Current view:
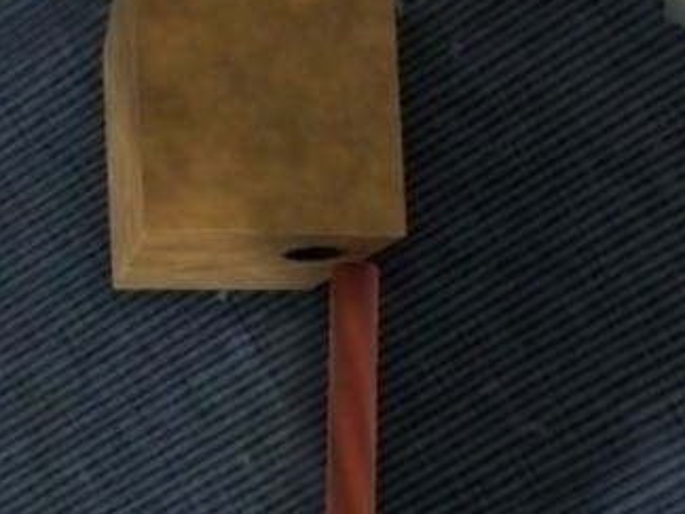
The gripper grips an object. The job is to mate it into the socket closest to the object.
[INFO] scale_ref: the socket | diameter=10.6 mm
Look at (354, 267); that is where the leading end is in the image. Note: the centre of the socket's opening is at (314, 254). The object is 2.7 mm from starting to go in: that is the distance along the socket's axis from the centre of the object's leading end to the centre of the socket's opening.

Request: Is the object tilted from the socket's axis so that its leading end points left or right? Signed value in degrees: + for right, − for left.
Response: 4
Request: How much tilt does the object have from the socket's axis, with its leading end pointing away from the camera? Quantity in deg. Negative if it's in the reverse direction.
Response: 5
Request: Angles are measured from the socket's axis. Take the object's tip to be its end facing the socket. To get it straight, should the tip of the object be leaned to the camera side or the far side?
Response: Lean it 5° to the camera side.
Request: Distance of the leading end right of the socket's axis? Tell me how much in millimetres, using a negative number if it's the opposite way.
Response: 7
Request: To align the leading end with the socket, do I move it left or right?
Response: left
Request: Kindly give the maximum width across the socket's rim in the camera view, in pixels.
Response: 60 px
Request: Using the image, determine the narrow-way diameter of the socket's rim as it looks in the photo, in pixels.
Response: 12 px
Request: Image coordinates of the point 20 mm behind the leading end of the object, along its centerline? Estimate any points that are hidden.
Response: (352, 378)
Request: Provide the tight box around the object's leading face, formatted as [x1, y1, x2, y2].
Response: [331, 261, 377, 273]
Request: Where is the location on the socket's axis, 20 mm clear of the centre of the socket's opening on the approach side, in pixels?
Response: (320, 366)
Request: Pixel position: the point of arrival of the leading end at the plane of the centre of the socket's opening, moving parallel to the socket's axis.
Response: (353, 252)
